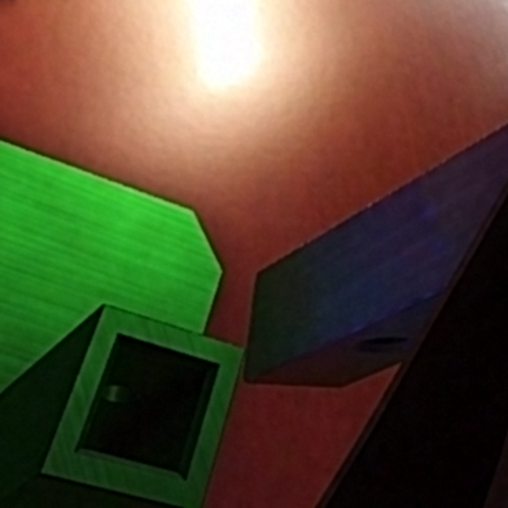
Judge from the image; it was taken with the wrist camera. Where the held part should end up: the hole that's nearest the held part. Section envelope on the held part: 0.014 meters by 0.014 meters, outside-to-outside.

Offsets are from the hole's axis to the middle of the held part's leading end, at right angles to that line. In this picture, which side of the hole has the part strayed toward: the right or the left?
It has strayed toward the right.
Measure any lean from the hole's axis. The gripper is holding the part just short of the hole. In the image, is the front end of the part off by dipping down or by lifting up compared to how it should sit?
up
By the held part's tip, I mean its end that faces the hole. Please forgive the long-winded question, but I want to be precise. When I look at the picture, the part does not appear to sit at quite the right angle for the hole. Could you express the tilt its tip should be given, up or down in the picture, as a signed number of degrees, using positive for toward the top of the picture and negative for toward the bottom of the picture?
-7°
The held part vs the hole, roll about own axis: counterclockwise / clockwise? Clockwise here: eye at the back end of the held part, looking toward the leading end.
counterclockwise
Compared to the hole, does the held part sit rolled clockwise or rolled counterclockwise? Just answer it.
counterclockwise
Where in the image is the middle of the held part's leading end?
(290, 334)
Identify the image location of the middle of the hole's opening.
(151, 405)
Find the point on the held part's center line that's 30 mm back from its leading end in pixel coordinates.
(401, 277)
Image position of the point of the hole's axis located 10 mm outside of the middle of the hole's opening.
(181, 384)
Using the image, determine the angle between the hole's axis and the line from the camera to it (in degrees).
26°
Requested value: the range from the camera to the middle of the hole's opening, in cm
20.7 cm
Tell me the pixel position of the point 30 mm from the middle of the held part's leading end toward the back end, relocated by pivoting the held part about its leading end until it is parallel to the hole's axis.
(408, 251)
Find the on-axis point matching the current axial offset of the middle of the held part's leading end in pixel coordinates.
(256, 329)
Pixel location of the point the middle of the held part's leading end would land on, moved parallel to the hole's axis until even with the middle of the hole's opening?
(183, 409)
